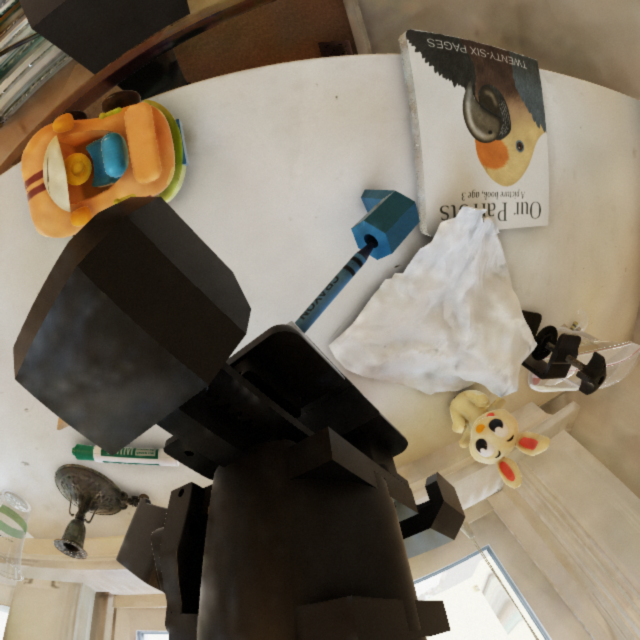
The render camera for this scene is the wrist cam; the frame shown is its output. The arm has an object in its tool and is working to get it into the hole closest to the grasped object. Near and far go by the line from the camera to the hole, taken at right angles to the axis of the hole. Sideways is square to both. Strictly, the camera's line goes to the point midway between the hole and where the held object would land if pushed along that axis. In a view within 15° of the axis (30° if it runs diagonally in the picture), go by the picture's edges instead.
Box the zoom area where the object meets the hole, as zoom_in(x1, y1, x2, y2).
zoom_in(330, 210, 430, 310)
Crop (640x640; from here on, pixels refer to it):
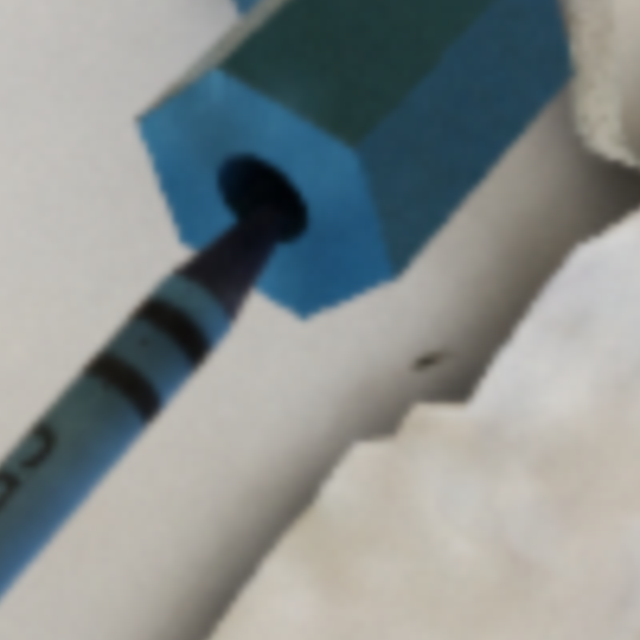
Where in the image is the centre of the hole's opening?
(262, 199)
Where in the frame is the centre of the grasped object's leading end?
(273, 216)
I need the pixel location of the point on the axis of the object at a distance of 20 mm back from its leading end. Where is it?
(146, 362)
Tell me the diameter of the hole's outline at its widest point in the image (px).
108
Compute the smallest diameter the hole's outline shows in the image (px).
66
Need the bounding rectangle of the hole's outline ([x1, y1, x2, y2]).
[217, 155, 308, 242]
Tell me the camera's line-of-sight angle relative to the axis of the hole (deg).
52
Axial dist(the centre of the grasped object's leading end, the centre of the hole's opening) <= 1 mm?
Yes
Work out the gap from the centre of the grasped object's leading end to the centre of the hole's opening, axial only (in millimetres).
0
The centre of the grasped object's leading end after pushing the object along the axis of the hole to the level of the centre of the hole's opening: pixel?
(276, 213)
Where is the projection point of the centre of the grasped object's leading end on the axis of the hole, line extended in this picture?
(259, 201)
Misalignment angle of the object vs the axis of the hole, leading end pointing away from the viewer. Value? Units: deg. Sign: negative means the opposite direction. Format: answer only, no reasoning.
-9
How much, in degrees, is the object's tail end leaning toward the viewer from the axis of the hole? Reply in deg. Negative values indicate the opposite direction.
-9
